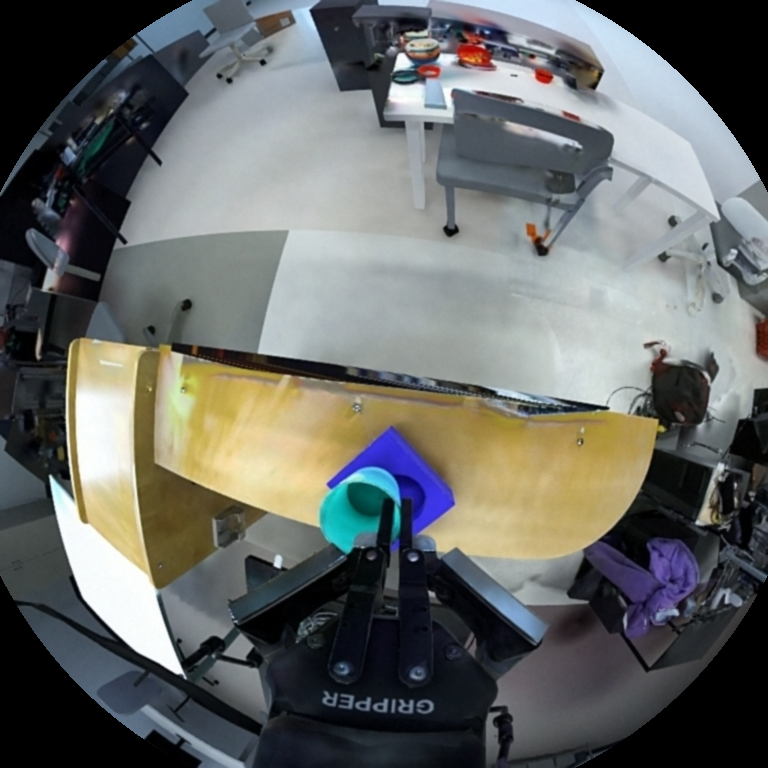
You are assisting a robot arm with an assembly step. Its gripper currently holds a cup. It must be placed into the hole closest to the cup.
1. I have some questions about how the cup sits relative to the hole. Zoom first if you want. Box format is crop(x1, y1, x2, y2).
crop(320, 380, 480, 540)
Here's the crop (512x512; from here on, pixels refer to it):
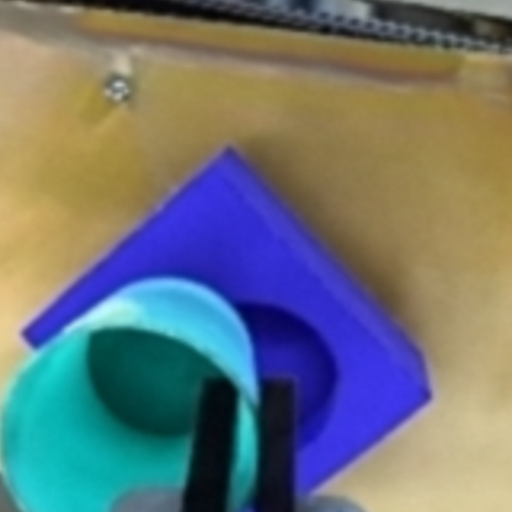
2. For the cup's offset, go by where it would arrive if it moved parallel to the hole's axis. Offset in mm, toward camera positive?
5 mm
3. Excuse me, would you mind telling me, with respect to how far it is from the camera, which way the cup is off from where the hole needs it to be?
Too near the camera
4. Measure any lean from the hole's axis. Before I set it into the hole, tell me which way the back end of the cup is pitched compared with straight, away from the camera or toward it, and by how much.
Toward the camera by 7°
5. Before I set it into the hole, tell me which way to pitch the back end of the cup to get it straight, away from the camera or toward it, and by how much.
Away from the camera by 7°
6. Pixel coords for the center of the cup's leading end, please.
[167, 359]
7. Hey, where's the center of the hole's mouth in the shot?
[249, 385]
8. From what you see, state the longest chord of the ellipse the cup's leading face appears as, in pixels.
170 px
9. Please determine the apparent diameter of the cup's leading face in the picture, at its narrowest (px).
160 px
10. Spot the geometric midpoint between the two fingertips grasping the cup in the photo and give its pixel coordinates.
[249, 405]
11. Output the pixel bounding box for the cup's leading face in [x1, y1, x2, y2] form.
[84, 276, 252, 438]
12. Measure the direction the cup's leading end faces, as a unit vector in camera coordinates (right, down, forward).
[0.10, 0.12, 0.99]
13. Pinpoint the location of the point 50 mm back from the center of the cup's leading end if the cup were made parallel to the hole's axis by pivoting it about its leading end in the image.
[120, 444]
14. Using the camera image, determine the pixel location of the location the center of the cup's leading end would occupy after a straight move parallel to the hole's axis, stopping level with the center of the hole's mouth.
[178, 338]
